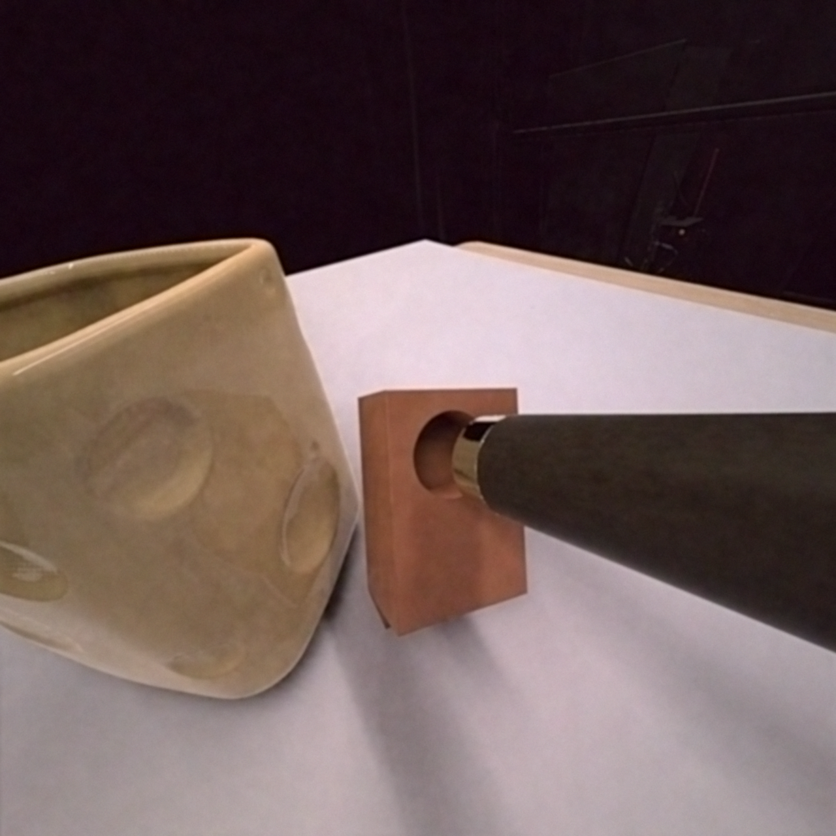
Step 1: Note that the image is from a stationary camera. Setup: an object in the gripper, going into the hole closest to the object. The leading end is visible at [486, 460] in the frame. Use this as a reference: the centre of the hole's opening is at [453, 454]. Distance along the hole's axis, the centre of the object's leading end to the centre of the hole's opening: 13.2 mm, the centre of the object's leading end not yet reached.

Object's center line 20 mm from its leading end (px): [567, 471]
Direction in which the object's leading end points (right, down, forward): [-0.44, 0.02, 0.90]
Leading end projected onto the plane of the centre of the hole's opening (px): [453, 454]
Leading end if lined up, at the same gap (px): [485, 459]
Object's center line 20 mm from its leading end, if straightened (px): [564, 472]
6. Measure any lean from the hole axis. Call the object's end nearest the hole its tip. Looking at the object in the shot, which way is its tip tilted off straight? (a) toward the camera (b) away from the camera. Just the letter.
a
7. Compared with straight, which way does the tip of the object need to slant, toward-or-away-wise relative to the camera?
Away from the camera
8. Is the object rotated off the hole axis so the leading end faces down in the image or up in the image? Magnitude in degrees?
1 deg down
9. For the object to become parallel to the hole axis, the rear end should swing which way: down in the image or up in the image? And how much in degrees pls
1 deg down
